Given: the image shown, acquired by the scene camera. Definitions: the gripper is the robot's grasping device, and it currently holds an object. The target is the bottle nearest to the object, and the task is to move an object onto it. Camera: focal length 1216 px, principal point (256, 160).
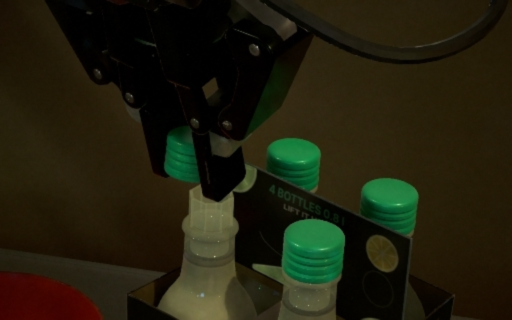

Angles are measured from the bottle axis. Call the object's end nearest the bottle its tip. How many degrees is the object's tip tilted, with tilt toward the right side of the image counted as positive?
-4°
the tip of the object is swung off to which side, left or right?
left
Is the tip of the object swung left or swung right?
It's swung left.
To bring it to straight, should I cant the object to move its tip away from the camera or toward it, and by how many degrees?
Tip away from the camera, 5°
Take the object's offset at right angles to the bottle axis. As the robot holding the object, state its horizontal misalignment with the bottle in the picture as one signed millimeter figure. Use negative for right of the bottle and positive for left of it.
+8.6 mm
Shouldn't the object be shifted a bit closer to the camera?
Yes
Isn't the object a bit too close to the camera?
No
